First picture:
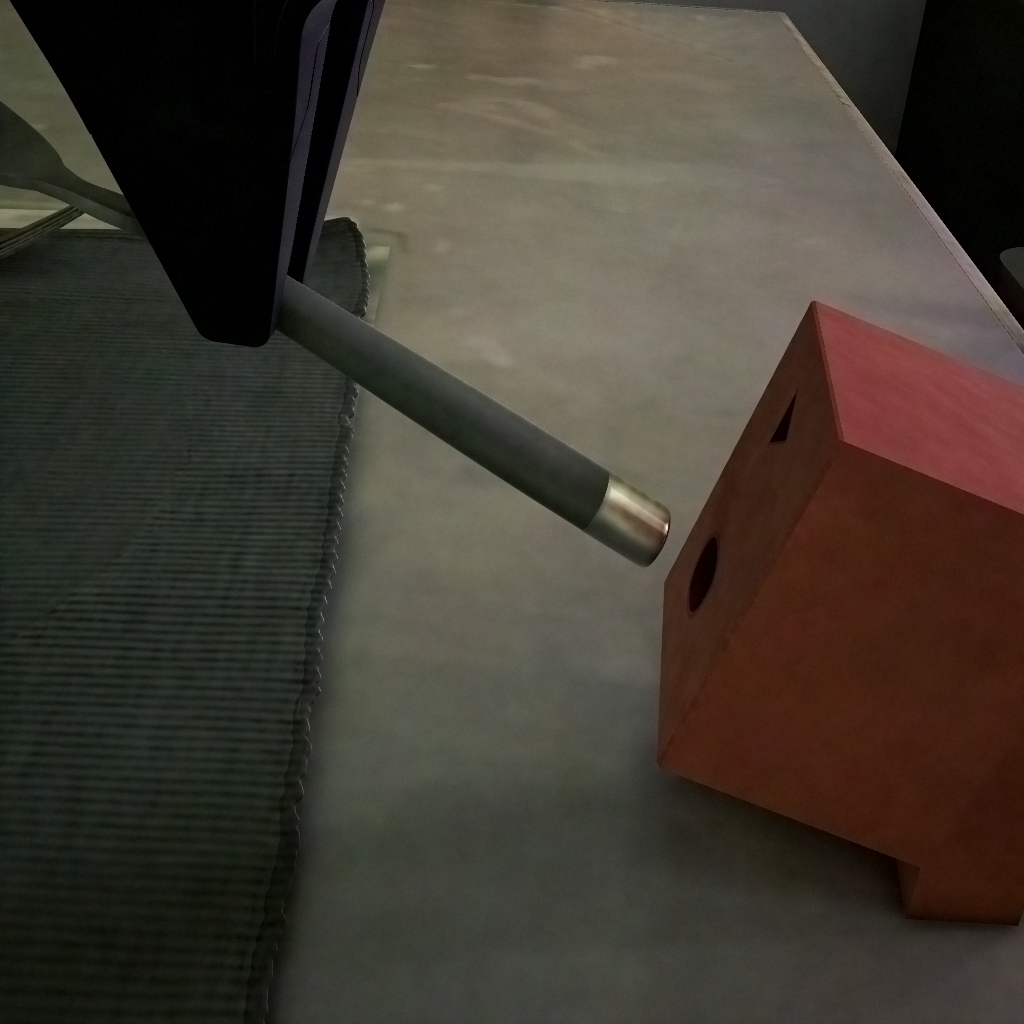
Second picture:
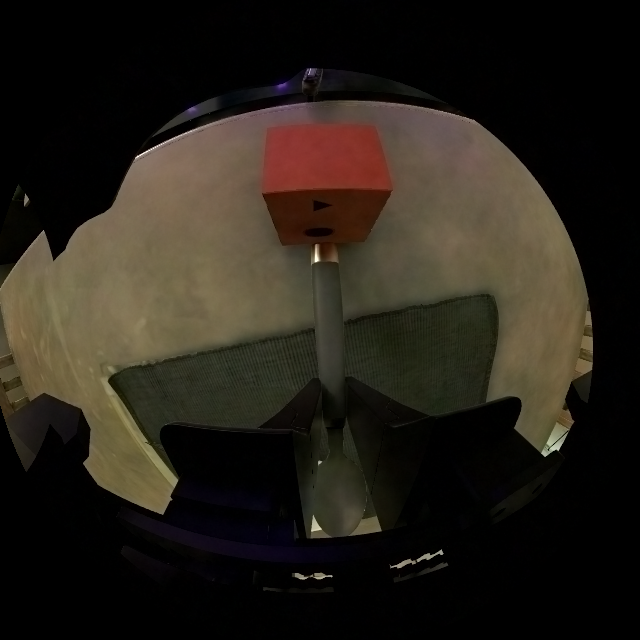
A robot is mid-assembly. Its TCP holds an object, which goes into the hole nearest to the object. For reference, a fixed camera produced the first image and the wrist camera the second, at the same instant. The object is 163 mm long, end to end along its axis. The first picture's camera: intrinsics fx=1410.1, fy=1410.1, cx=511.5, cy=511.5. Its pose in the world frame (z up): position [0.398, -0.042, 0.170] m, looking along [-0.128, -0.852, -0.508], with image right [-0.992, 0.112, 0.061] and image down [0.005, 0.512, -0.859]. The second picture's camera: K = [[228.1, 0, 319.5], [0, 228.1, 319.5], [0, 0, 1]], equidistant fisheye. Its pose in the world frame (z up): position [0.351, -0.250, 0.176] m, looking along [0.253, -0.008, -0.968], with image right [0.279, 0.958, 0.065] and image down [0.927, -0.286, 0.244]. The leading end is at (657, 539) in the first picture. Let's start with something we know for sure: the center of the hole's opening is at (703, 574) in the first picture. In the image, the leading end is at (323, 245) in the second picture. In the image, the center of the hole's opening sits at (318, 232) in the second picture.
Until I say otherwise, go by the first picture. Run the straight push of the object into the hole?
No. Swing the object's tail end 7.8° toward the bottom of the picture and 3.7° further from the camera, pivoting on its leading end. Move the object 0.003 m toward the bottom of the picture and 0.004 m further from the camera. Then slide it straight in.
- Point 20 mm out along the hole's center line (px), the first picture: (594, 531)
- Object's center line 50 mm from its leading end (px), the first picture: (395, 389)
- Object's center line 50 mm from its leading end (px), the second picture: (329, 335)
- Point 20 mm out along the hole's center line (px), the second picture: (321, 264)
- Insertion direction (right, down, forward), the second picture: [-0.06, -1.00, 0.05]
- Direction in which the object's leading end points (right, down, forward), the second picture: [-0.05, -0.98, 0.20]
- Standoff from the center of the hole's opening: 0.010 m
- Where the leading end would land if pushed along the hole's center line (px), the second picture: (322, 229)
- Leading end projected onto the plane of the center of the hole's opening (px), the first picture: (713, 561)
